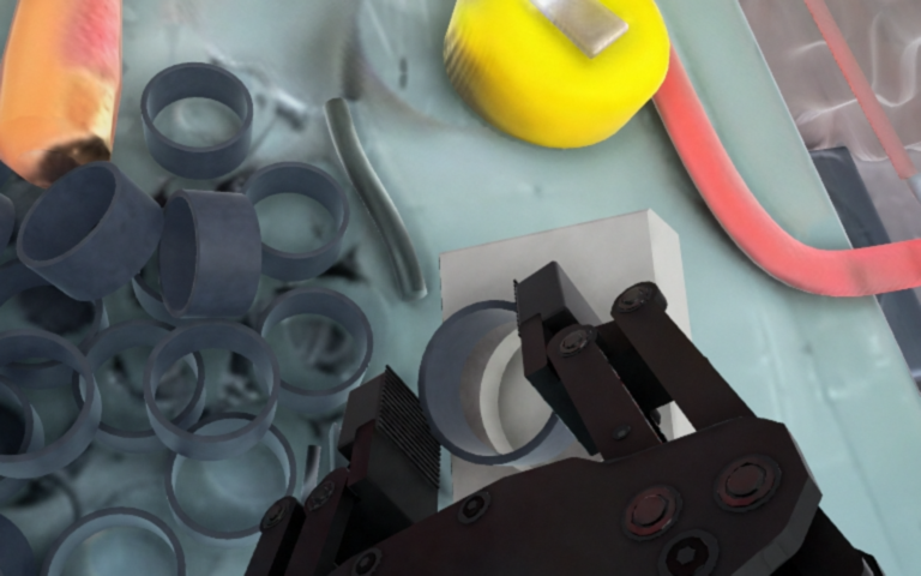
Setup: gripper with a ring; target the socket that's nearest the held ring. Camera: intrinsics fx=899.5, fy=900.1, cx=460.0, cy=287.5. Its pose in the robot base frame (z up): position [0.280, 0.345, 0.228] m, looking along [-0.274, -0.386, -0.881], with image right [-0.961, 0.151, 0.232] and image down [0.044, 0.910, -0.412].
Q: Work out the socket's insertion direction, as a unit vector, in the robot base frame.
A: [-0.68, -0.09, -0.73]
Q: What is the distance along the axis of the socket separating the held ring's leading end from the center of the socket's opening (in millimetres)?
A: 8.6 mm
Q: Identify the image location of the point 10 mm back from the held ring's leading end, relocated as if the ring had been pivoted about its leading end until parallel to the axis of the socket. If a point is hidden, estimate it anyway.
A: (498,382)
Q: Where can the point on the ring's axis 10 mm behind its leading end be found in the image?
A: (499,383)
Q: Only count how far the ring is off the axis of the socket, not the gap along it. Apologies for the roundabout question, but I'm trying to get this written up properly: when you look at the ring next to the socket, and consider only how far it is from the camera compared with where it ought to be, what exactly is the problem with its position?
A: It's too far from the camera
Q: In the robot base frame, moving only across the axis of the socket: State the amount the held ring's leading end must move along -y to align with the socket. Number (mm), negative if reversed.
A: -1.7
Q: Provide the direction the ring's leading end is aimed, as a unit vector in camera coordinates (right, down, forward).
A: [0.45, 0.18, 0.87]
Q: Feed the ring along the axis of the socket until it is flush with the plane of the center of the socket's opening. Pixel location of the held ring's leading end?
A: (538,391)
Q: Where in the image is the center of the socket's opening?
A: (551,396)
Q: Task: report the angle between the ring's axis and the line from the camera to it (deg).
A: 23 deg
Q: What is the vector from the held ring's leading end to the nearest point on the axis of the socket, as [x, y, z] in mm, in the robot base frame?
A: [-2.0, 1.7, 1.7]
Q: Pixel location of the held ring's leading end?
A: (520,387)
